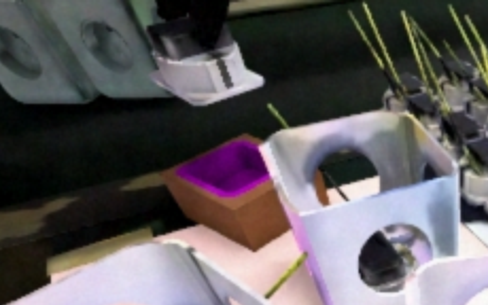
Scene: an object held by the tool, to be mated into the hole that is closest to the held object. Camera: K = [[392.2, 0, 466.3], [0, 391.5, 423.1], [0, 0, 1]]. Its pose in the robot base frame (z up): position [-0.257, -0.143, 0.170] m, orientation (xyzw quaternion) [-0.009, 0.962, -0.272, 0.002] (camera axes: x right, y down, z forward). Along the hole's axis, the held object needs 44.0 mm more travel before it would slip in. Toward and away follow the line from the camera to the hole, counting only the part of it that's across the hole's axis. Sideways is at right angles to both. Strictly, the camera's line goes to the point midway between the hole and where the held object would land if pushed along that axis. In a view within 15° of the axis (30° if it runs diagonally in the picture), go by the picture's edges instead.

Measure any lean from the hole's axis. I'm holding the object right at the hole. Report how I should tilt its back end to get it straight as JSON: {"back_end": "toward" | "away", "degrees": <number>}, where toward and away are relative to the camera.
{"back_end": "away", "degrees": 3}
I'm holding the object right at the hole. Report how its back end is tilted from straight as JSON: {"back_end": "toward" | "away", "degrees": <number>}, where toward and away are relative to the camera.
{"back_end": "toward", "degrees": 3}
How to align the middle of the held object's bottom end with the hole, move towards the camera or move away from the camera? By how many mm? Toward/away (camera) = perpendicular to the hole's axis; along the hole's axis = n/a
Can't tell exactly from this view: probably between 15.0 mm towards and 1.0 mm towards. A closer look or another angle would help.
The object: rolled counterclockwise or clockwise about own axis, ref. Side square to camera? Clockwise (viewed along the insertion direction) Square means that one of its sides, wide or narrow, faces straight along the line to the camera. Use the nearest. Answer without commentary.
counterclockwise
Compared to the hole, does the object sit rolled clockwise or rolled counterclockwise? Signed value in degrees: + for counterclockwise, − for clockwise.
-4
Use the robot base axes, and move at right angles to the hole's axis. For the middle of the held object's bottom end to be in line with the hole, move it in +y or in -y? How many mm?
Can't tell exactly from this view: probably between 3.0 mm +y and 14.0 mm +y. I'd look again from closer, or from another side.
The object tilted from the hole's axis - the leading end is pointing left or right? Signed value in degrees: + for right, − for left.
-3
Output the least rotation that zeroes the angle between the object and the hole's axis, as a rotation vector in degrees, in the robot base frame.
[2, 4, 0]
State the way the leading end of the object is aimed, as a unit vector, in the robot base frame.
[0.07, -0.03, -1.00]
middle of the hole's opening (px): (235, 167)
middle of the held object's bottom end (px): (209, 83)
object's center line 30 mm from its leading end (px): (182, 14)
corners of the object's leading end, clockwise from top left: (147, 80), (218, 59), (269, 86), (199, 110)
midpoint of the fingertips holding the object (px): (184, 40)
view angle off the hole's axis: 68 degrees
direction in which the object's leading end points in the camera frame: [-0.07, 0.50, 0.87]
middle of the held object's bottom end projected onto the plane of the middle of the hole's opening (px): (244, 162)
